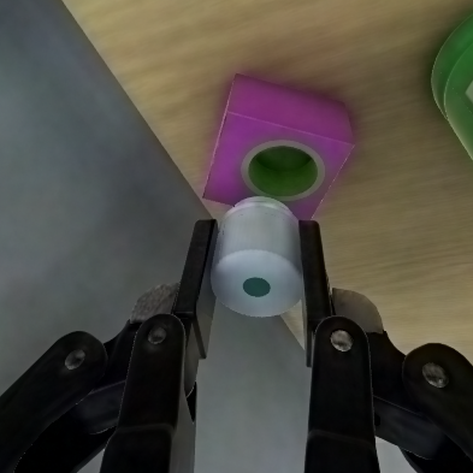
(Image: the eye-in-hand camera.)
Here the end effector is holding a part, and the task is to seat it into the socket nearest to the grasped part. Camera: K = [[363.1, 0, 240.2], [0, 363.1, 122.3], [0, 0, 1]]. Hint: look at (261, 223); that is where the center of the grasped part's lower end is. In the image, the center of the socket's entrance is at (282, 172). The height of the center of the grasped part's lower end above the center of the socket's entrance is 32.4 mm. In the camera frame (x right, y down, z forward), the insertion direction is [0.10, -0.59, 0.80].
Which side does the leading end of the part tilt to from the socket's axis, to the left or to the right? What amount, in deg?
0°
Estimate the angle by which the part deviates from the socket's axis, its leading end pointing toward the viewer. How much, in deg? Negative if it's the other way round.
-10
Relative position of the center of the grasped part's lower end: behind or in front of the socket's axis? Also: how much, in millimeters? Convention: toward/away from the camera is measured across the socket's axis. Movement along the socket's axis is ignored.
4.1 mm in front
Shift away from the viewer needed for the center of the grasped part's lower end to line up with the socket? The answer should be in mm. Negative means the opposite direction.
4.1
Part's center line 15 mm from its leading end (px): (258, 253)
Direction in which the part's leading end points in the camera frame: [0.10, -0.45, 0.89]
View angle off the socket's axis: 44°
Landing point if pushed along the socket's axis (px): (264, 165)
